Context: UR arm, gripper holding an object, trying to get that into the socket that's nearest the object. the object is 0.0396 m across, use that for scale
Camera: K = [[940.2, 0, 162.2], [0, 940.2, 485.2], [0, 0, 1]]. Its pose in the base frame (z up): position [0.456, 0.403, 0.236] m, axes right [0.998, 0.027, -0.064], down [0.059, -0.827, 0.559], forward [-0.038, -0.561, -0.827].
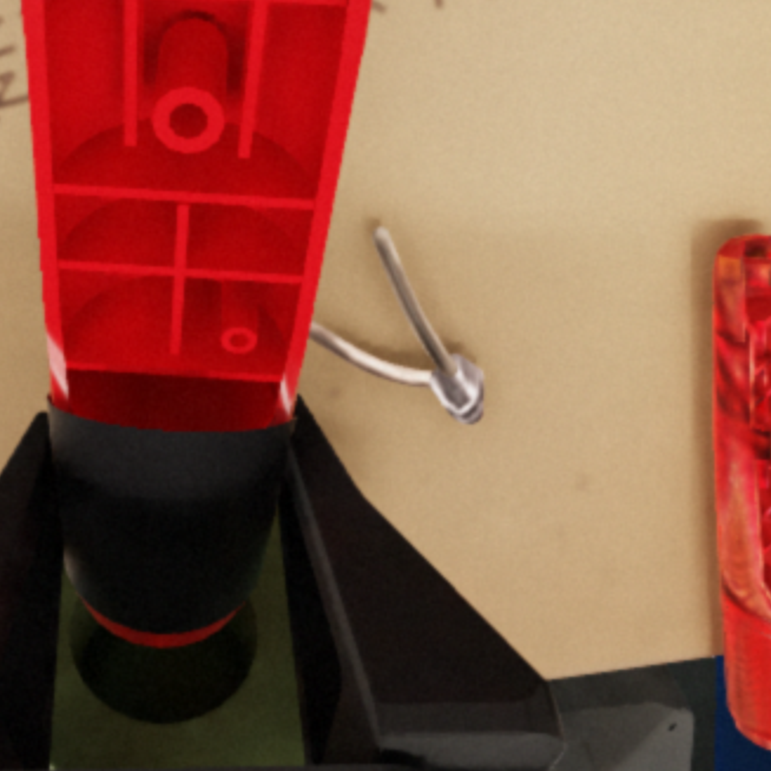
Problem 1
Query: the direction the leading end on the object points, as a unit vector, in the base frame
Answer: [-0.03, -0.94, -0.33]

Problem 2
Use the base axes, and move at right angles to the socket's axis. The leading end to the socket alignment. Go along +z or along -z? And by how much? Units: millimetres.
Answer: 5.8 mm +z

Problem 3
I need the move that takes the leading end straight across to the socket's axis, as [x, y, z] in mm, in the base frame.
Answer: [0.6, -2.7, 5.8]

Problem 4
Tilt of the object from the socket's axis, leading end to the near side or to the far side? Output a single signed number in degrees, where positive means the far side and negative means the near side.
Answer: -6

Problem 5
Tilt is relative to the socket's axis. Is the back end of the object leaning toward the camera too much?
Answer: No

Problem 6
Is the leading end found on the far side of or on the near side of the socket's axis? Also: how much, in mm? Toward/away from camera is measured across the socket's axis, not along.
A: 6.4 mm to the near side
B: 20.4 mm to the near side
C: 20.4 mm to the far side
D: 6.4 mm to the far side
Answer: D

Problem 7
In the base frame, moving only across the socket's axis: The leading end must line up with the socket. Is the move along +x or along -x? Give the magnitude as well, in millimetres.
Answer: 0.6 mm +x

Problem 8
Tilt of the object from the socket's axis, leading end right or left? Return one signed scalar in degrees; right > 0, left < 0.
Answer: -2

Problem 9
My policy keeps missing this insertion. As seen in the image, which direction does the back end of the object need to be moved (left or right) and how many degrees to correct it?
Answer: Left, 2 degrees

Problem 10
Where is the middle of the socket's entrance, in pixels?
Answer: (163, 630)

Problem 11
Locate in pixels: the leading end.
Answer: (162, 570)

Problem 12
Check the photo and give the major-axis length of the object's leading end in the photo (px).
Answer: 170

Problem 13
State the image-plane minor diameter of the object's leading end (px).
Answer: 145

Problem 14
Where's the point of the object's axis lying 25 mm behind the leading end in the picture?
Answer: (166, 498)

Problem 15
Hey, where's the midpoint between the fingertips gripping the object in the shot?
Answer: (167, 423)

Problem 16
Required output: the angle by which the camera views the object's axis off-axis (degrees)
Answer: 31

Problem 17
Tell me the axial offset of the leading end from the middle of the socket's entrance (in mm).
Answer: 16.6

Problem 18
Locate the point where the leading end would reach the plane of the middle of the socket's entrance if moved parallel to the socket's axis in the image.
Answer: (162, 603)

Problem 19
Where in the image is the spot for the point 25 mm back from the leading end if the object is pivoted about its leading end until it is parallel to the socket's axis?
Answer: (162, 510)
